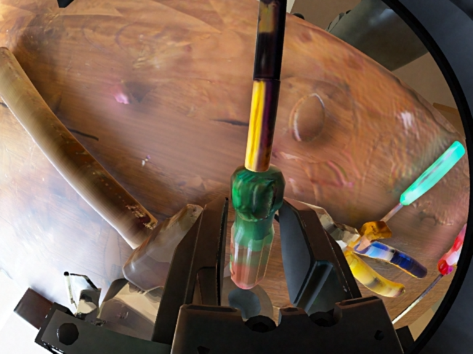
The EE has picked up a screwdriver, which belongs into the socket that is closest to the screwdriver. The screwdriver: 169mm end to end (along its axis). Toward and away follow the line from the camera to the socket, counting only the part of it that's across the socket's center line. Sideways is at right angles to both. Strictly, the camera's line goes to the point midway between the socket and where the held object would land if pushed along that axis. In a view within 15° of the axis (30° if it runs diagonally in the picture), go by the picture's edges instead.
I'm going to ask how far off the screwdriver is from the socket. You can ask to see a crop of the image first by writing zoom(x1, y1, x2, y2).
zoom(180, 154, 380, 354)
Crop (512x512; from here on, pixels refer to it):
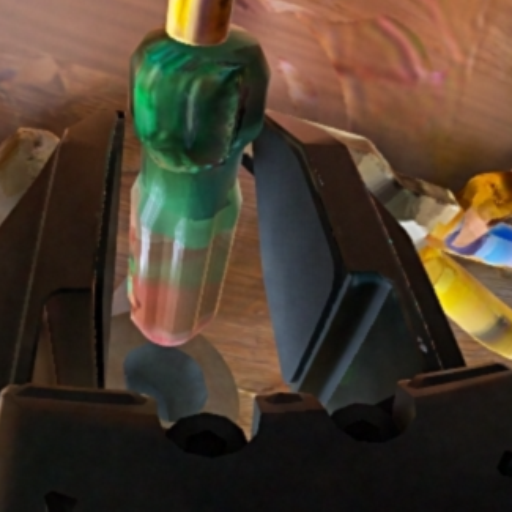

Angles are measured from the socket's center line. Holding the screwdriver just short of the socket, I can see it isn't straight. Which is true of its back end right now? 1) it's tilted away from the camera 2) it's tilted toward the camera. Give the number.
2

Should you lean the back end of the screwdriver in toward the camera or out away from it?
away

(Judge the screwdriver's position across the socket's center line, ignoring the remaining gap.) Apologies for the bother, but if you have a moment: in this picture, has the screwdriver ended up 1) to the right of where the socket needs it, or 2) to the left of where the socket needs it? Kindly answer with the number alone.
2

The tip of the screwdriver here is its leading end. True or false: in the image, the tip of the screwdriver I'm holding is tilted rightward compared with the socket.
True

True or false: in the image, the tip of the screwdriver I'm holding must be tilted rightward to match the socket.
False
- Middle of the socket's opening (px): [166, 380]
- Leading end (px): [169, 323]
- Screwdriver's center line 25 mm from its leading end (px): [178, 262]
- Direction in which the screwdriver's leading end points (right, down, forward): [-0.05, 0.88, 0.48]
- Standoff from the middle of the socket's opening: 20.6 mm
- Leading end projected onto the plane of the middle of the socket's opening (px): [133, 360]
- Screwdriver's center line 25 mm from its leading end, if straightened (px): [221, 265]
